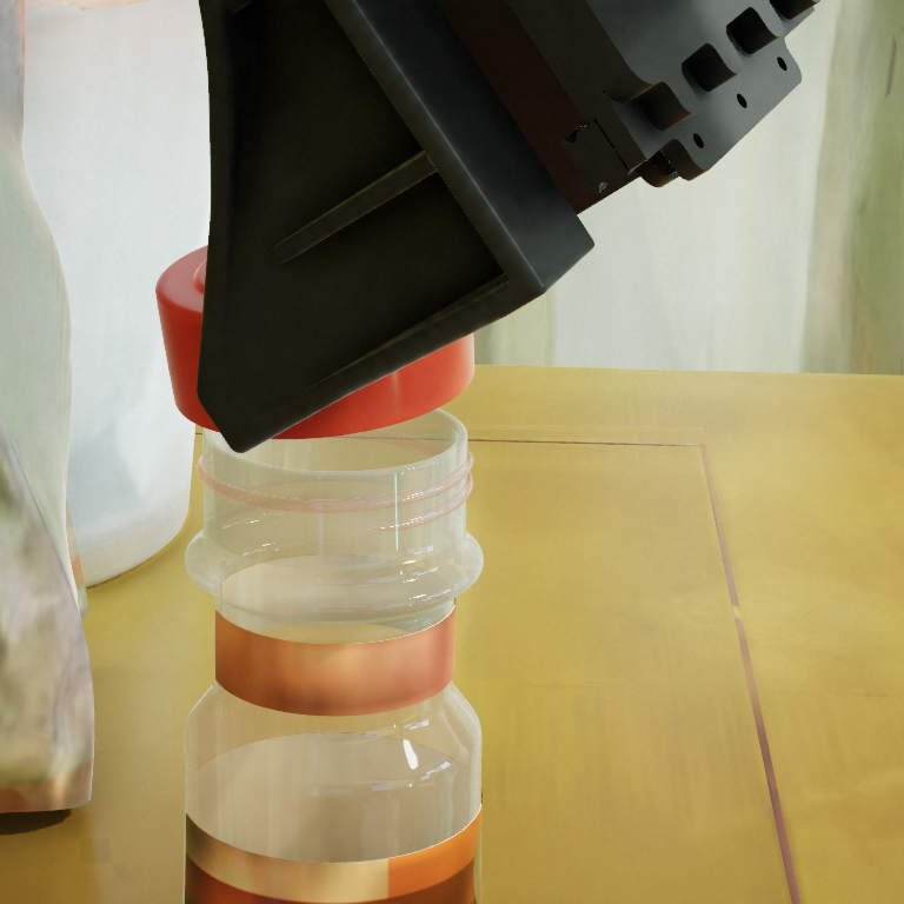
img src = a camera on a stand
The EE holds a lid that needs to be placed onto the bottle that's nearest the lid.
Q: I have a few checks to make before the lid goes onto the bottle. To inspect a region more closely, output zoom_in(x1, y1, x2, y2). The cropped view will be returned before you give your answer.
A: zoom_in(50, 110, 550, 610)
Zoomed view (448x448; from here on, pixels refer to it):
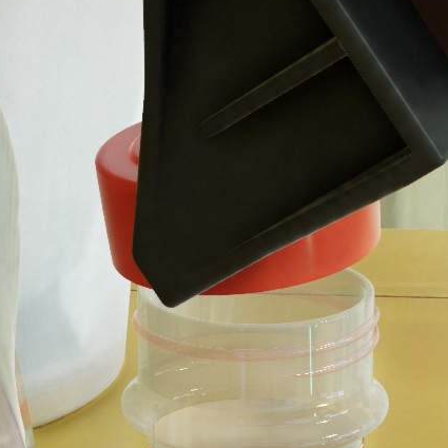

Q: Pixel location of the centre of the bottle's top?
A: (256, 287)

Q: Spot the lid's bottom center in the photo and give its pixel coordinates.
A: (246, 245)

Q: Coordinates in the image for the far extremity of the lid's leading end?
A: (246, 200)

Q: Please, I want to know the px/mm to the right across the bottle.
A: 5.4

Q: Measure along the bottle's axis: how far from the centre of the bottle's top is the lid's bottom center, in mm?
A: 5.1 mm

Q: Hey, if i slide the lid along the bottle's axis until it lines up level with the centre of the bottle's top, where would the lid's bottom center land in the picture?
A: (246, 271)

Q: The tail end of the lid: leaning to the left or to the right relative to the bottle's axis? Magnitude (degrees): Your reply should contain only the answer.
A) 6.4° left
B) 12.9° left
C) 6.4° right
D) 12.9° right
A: A

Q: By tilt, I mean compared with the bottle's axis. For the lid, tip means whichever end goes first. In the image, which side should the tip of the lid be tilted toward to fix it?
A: Left

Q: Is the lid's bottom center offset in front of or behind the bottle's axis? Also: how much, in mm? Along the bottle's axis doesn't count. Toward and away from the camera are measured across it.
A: 9.7 mm behind

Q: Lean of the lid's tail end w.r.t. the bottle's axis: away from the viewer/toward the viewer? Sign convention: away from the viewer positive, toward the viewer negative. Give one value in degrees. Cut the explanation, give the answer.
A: -3.2

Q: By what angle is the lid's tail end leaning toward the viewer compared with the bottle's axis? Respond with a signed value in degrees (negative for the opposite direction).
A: +3.2

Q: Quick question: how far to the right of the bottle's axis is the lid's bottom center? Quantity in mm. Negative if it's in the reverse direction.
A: -1.9

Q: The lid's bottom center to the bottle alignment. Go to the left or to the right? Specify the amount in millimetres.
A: 1.9 mm right

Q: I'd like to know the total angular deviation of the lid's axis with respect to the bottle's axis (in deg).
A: 7.1
